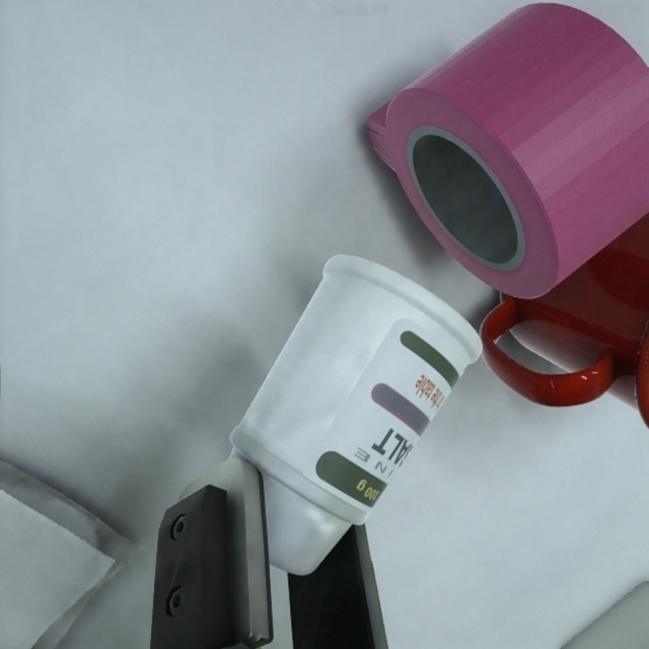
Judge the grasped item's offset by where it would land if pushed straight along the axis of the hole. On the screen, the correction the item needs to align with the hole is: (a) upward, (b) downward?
(a) upward

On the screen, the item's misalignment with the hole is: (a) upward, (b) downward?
(b) downward

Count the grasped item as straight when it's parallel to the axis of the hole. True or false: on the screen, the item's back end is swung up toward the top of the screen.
False

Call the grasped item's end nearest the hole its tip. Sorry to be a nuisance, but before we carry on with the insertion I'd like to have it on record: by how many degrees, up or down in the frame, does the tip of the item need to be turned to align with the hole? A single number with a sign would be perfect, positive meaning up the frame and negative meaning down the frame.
-19°

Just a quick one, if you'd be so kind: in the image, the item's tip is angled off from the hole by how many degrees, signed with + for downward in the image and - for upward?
-19°

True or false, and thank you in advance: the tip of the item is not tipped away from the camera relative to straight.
False

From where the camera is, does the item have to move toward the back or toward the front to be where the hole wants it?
back
